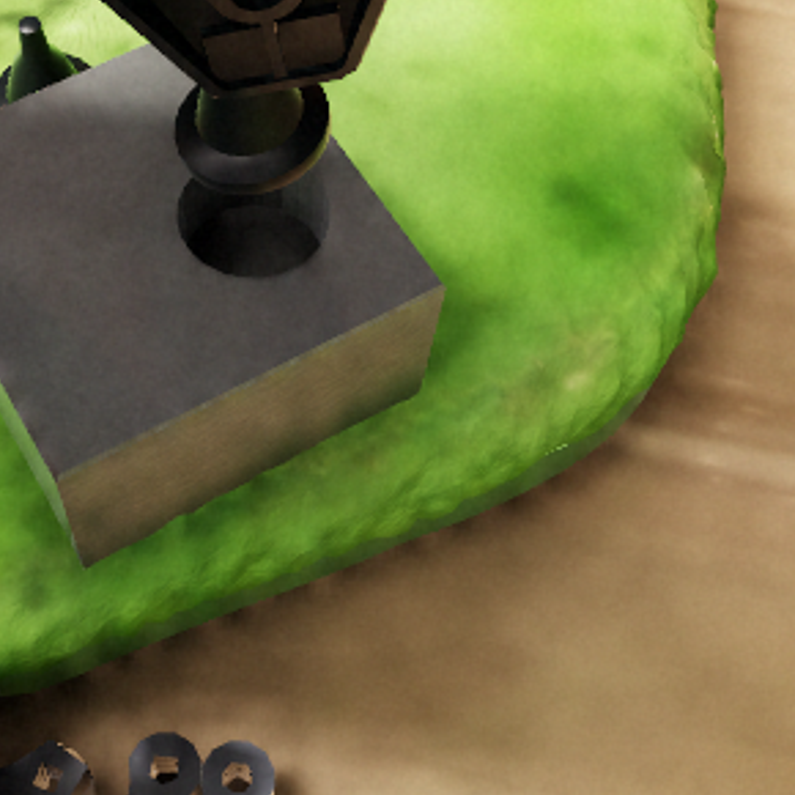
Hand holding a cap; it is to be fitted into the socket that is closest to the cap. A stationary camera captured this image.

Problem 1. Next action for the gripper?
Tilt the cap's back end 9° right, pivoting on its lower end. Shift the cap 1.5 mm away from the camera. Then guide it straight in.
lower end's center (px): (255, 138)
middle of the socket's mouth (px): (253, 213)
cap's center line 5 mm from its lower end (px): (247, 104)
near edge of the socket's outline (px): (253, 278)
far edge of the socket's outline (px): (253, 150)
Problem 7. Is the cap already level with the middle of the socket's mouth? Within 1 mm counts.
no
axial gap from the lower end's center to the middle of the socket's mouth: 14.5 mm
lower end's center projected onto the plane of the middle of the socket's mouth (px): (254, 224)
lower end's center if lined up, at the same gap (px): (254, 126)
